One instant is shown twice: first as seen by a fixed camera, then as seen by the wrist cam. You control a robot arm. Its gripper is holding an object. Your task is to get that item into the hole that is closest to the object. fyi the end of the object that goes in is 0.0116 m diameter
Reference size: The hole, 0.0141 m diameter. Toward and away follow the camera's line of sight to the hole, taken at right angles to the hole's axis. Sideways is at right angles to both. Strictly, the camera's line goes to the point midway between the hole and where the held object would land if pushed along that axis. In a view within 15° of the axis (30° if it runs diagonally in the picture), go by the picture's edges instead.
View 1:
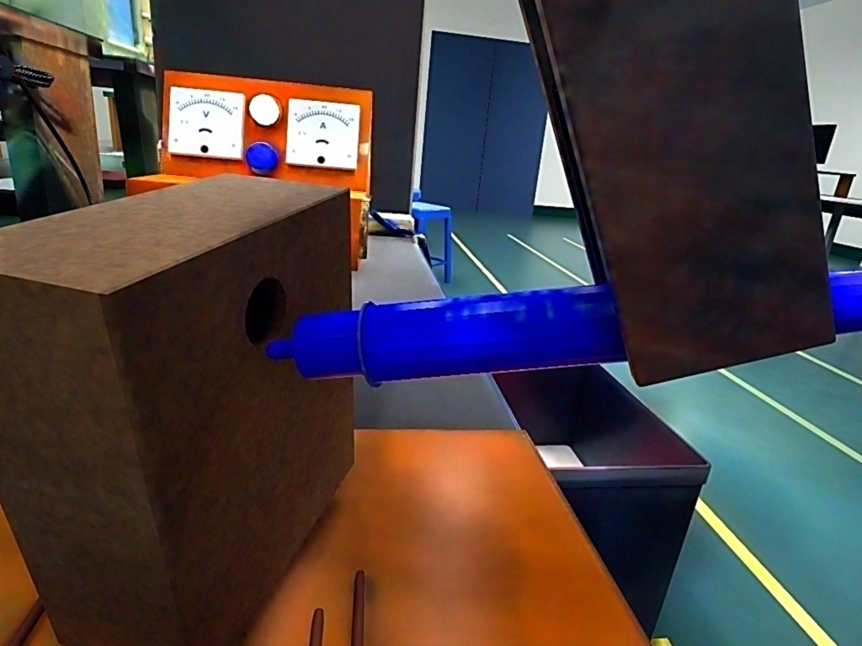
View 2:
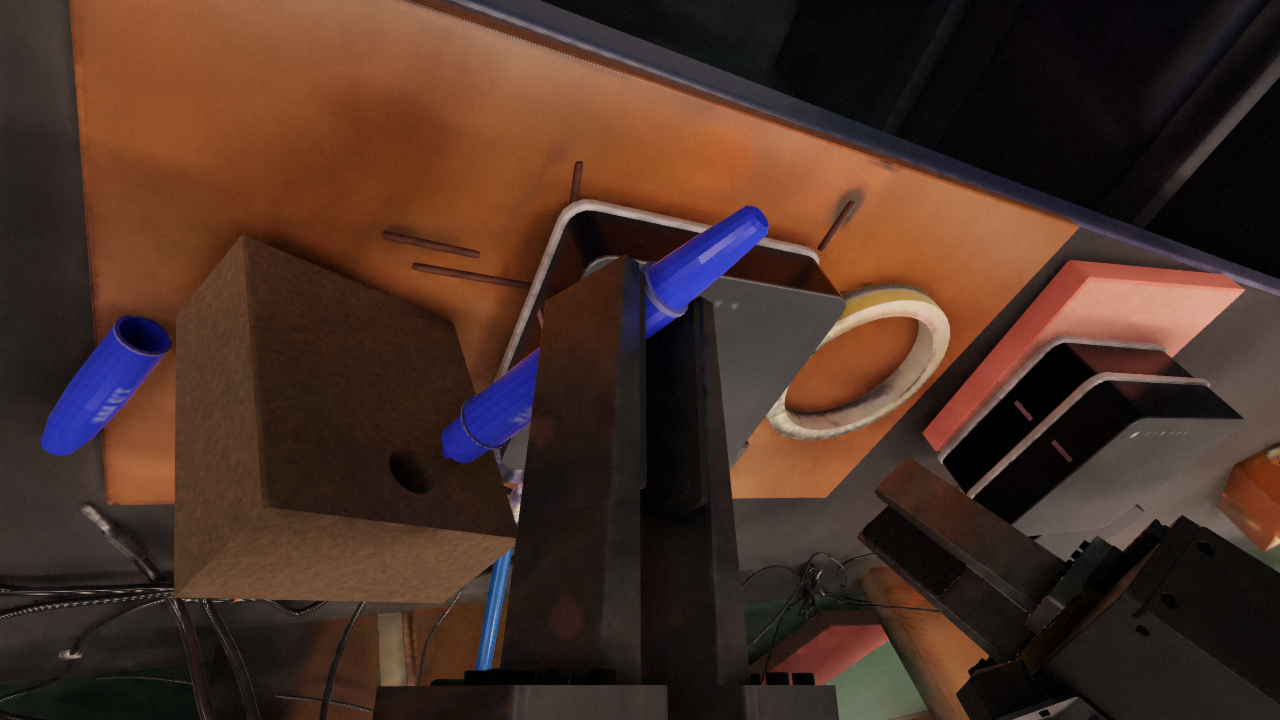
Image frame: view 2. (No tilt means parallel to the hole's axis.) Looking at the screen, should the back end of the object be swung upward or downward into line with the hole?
upward

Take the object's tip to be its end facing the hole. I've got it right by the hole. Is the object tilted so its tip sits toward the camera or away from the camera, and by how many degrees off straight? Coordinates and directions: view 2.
Tip away from the camera, 15.3°

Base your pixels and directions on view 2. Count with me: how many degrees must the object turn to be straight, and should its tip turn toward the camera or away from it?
15.3 degrees, toward the camera.

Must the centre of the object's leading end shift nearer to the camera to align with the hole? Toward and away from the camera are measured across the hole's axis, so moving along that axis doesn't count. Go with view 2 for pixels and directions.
Yes

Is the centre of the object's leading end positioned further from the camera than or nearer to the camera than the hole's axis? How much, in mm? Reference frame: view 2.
Further, 8.4 mm
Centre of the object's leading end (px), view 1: [267, 351]
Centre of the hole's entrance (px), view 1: [266, 312]
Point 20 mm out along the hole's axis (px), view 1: [360, 330]
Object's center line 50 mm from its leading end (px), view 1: [541, 326]
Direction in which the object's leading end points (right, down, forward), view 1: [-0.98, 0.10, 0.19]
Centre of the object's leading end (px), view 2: [445, 454]
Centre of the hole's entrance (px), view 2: [412, 470]
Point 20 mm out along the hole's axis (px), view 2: [461, 427]
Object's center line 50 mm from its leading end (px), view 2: [559, 370]
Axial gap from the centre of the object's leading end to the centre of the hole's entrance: 4.8 mm
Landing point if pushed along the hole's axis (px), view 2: [434, 464]
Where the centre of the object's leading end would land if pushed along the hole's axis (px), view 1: [244, 346]

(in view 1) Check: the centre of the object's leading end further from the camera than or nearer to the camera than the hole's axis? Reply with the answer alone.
Nearer

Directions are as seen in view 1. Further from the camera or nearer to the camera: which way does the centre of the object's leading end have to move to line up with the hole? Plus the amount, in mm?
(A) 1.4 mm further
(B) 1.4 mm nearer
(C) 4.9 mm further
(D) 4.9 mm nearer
C
